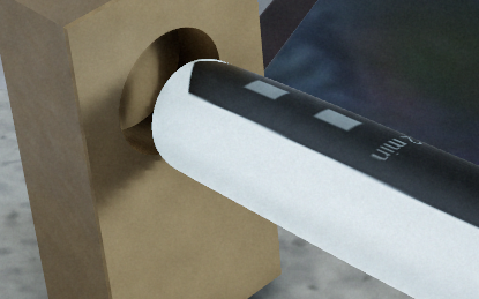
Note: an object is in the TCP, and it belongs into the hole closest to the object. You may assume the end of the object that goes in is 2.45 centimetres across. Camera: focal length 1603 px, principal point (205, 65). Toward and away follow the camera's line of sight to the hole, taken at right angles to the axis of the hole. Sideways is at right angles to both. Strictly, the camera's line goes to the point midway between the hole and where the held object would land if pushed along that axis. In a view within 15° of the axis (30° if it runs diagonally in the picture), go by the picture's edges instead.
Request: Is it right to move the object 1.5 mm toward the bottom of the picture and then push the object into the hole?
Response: No. That move goes the wrong way. Tilt the object's rear end 4 degrees toward the bottom of the picture and 3 degrees further from the camera, pivoting on its leading end. Move the object 1.5 mm toward the top of the picture. Then guide it straight in.
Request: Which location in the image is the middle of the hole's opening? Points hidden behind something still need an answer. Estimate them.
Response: (171, 91)
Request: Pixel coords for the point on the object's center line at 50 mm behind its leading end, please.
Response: (378, 192)
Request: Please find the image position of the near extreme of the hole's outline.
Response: (130, 68)
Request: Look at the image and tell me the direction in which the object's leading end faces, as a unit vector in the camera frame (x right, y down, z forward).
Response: [-0.69, -0.28, 0.67]
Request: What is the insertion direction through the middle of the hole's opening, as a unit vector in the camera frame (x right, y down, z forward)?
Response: [-0.68, -0.36, 0.64]
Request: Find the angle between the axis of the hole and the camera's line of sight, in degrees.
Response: 50 degrees
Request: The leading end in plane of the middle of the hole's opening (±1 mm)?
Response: no
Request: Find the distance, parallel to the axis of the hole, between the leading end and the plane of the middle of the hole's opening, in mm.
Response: 6.9 mm
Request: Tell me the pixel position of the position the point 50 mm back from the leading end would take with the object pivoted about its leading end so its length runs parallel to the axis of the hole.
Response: (375, 215)
